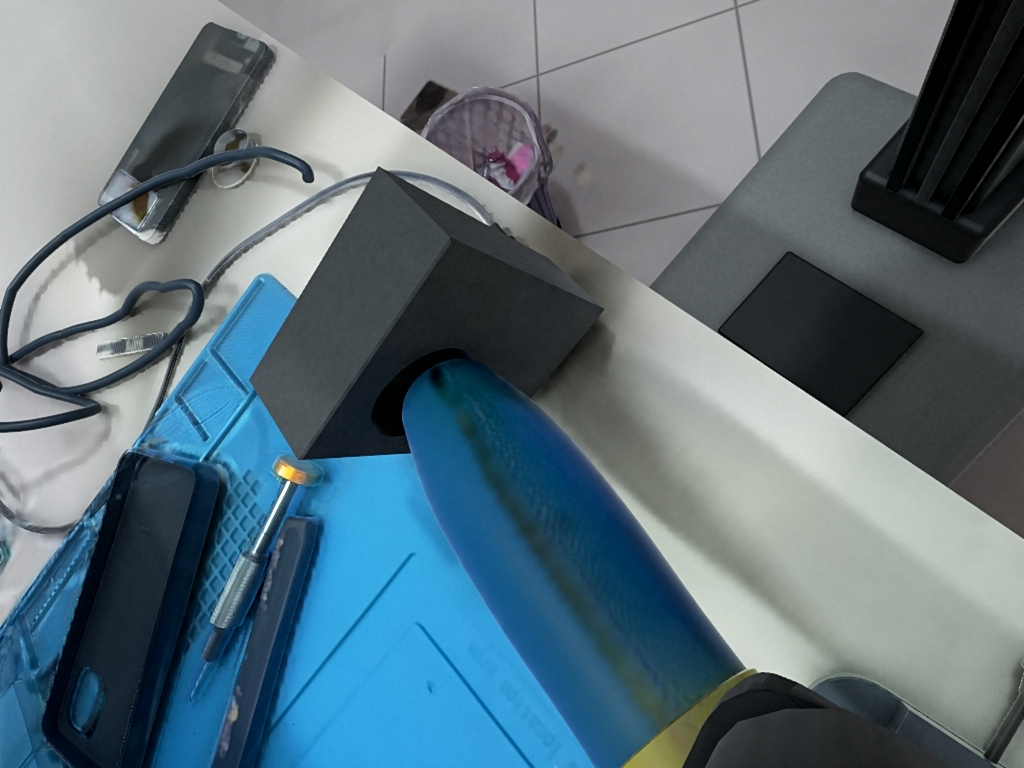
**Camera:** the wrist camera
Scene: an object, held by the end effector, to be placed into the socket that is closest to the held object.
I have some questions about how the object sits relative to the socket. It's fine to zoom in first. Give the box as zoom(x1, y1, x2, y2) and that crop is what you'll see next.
zoom(190, 148, 810, 768)
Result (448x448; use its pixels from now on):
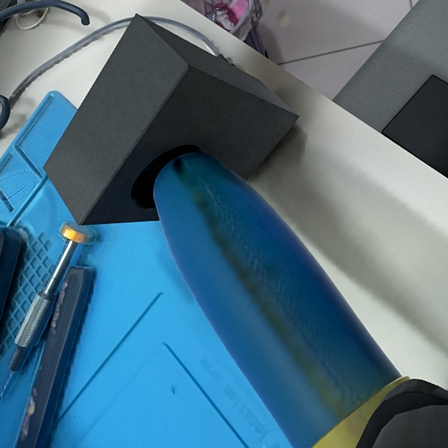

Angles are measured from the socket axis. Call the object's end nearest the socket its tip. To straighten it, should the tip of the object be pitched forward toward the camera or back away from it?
The tip should be pitched forward toward the camera.

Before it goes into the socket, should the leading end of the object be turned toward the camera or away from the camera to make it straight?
toward

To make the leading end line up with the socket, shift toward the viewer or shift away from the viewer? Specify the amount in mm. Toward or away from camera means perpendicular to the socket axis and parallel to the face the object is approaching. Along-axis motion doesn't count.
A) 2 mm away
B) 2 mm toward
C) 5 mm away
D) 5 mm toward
B

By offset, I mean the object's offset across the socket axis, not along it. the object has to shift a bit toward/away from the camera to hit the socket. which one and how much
toward, 2 mm

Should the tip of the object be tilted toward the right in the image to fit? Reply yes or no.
no

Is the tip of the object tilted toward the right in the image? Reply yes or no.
yes

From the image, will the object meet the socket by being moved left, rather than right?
Yes

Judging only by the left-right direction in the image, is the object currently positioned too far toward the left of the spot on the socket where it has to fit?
No

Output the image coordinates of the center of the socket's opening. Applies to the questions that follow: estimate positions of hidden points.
[169, 177]

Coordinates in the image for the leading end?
[184, 178]

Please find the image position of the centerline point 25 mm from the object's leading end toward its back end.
[212, 218]

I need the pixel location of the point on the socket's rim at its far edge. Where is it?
[182, 193]

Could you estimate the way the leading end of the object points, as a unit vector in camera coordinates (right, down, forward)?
[-0.50, -0.60, 0.62]

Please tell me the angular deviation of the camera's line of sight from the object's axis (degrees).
48

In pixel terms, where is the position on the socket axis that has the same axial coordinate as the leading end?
[174, 183]

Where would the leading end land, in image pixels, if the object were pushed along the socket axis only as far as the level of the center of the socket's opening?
[179, 172]
